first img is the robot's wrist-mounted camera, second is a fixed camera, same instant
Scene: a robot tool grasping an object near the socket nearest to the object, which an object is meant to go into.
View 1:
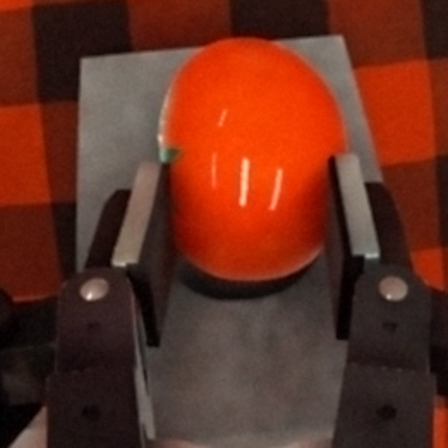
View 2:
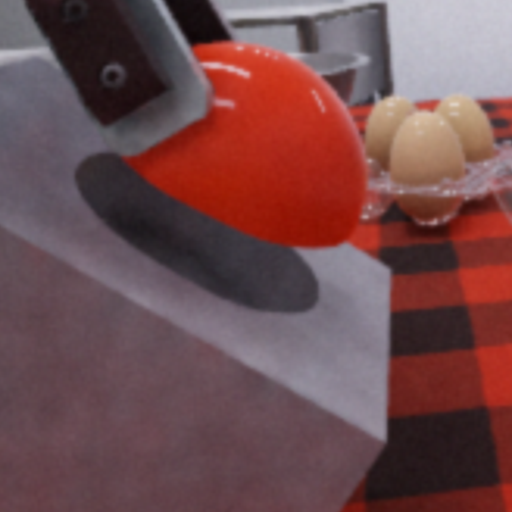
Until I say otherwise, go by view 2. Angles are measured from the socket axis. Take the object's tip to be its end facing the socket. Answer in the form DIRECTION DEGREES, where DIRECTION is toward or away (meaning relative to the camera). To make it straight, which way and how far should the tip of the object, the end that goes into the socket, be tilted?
toward 6.8
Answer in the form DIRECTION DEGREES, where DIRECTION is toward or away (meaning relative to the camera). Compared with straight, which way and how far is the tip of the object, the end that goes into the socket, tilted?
away 6.8
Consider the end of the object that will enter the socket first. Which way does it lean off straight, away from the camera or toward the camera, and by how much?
Away from the camera, 6.8°
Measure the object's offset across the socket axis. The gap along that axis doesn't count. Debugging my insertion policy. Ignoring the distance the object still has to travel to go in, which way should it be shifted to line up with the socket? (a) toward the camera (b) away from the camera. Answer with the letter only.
b
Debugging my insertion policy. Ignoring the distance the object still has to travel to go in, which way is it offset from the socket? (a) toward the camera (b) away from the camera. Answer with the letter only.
a
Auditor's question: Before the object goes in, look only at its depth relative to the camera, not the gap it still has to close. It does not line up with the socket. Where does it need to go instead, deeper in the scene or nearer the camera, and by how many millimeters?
Deeper in the scene, 1.8 mm
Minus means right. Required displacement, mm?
-1.5 mm
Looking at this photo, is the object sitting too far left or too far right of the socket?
It's sitting too far left.
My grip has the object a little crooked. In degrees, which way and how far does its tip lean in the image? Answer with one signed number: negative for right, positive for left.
-4.2°
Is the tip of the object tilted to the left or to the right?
The tip is tilted to the right.
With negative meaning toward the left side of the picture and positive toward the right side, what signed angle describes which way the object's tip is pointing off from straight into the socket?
+4.2°
